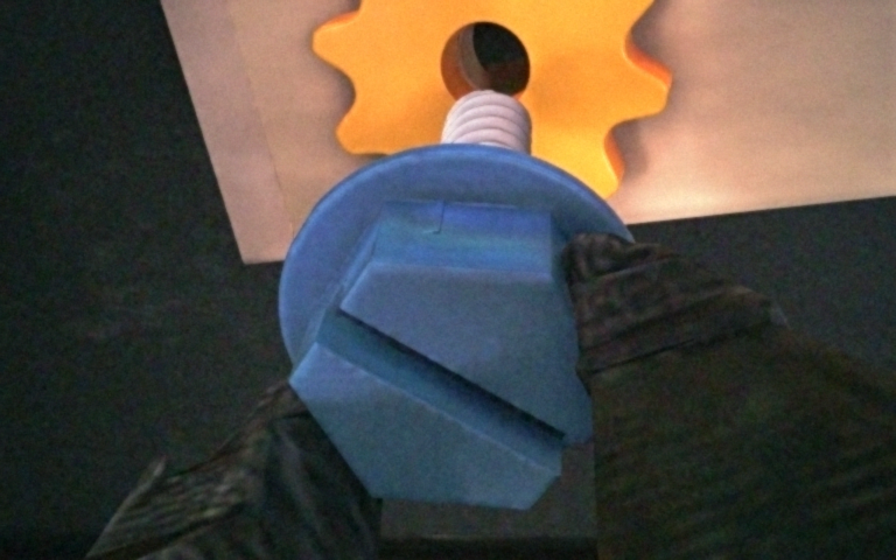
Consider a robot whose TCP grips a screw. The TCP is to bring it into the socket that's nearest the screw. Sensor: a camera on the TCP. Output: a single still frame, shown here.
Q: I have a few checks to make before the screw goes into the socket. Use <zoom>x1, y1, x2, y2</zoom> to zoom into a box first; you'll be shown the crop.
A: <zoom>310, 0, 710, 400</zoom>
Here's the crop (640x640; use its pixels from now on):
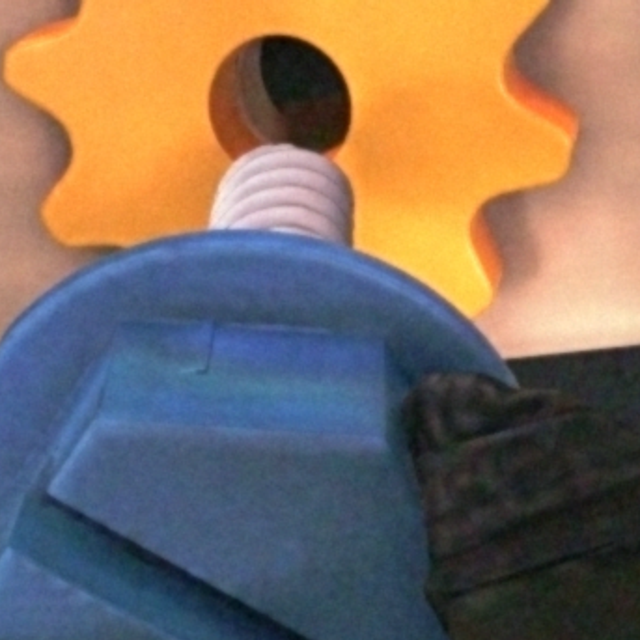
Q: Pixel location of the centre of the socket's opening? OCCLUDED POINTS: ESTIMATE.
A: (279, 109)
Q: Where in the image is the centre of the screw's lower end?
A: (277, 208)
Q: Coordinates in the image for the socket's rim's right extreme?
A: (351, 113)
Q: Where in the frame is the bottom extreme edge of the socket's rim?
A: (277, 180)
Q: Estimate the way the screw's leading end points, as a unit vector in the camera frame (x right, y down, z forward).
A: [0.08, -0.50, 0.86]
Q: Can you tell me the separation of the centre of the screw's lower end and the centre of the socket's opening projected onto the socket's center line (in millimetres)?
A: 17.4 mm
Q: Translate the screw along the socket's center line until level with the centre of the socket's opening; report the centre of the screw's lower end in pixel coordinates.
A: (318, 153)
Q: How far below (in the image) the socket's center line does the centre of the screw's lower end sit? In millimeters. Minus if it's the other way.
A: 3.8
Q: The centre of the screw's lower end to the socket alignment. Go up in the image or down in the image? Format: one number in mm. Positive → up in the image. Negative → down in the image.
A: 3.8
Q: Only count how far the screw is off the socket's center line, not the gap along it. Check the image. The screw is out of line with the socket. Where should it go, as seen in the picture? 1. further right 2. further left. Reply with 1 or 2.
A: 2
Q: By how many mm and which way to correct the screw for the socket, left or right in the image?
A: 3.8 mm left
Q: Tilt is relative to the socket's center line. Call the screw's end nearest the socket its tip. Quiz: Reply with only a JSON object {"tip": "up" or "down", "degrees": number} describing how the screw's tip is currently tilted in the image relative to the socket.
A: {"tip": "up", "degrees": 4}
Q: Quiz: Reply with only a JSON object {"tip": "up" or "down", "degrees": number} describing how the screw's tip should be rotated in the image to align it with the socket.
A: {"tip": "down", "degrees": 4}
